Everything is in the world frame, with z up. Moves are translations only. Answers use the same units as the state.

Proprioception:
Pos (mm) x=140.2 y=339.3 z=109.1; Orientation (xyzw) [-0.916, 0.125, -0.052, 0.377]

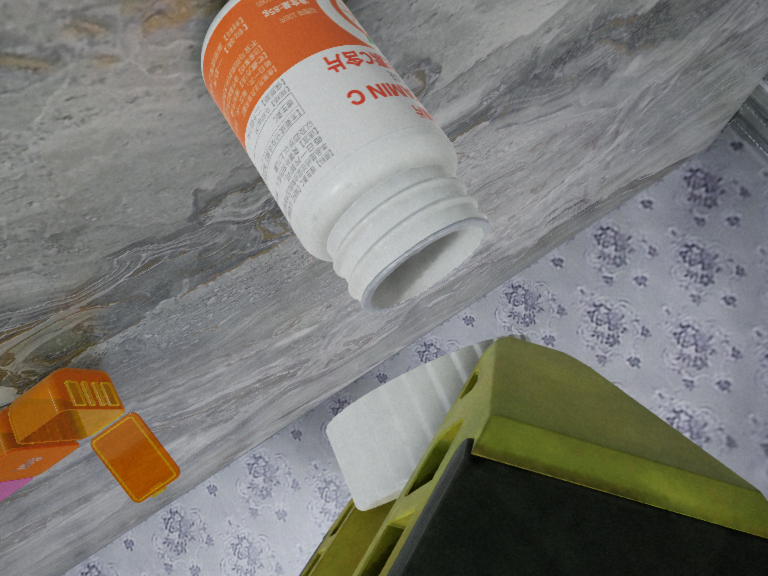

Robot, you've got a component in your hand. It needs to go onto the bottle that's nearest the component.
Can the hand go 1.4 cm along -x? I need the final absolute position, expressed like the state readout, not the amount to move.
x=126.2 y=339.3 z=109.1
